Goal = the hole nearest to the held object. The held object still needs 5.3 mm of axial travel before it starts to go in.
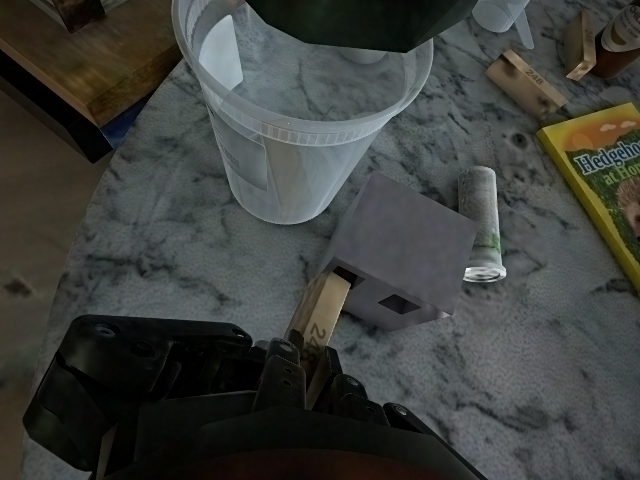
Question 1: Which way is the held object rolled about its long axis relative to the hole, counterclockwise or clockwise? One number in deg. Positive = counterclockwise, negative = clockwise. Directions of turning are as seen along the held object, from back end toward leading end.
-14.6
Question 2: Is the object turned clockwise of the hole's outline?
Yes.
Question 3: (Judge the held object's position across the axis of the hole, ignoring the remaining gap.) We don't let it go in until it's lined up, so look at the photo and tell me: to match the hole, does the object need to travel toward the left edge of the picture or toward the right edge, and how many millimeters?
Toward the right edge, 7 mm
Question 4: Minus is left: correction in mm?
7 mm
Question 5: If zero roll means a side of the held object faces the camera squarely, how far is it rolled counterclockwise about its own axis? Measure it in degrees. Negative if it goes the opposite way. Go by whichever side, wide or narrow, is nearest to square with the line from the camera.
-21.0
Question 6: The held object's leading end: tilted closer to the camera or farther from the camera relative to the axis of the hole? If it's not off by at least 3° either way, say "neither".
farther
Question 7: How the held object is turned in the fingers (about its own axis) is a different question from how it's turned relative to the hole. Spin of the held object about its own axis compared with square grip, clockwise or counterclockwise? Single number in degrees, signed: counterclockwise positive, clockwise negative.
-14.4
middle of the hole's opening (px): (345, 278)
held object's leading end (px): (329, 281)
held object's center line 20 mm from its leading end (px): (315, 313)
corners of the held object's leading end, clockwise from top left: (309, 279), (330, 269), (351, 283), (329, 291)
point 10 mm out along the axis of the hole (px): (338, 294)
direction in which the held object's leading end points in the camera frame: [0.39, -0.79, 0.48]
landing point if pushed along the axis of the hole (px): (333, 272)
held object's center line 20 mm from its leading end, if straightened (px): (314, 314)
